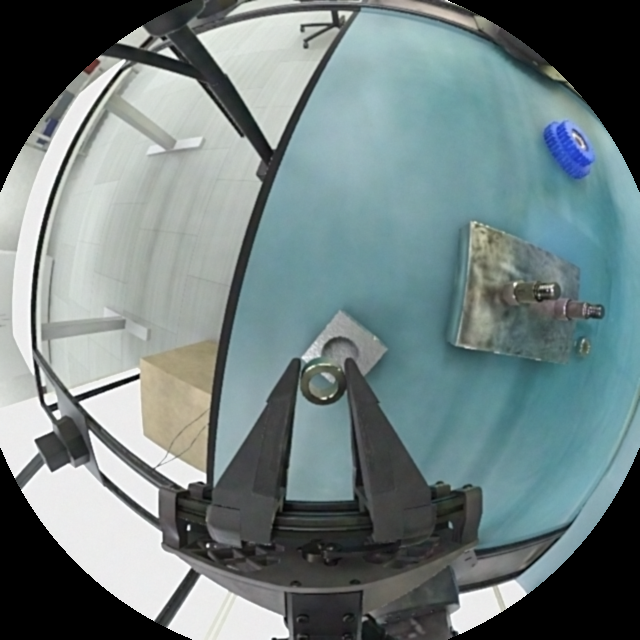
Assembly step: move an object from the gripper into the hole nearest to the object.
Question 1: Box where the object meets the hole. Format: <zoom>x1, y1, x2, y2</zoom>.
<zoom>280, 300, 400, 420</zoom>
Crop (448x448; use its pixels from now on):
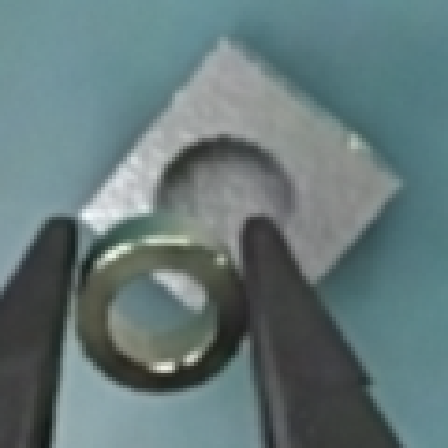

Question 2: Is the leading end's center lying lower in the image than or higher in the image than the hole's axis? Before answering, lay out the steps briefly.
Leading end at (158, 287), hole at (223, 206)
Gap along the axis ≈ 34.1 mm
Pushed straight in, it lands at (180, 232)
Its miss has a component of 26.8 px down in the image
Scale that way ≈ 5.08 px/mm
Offset = 26.8 / 5.08 = 5.3 mm
Answer: lower

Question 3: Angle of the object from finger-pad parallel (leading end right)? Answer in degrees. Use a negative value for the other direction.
-1

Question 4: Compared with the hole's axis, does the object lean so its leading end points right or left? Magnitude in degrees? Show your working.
Leading end at (158, 287)
10 mm back along its center line: (161, 314)
If it were straight, that would be at (149, 308)
The difference has a component of 11.5 px right
At about 6.92 px/mm, that's 11.5 / 6.92 = 1.7 mm
Its rear end leans asin(1.7 / 10) = 10° that way, so its leading end points left
Answer: left, 10 deg

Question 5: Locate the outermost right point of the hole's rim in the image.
(295, 208)

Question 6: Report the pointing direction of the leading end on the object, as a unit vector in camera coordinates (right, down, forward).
[-0.03, -0.17, 0.98]

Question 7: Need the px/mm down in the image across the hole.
5.1
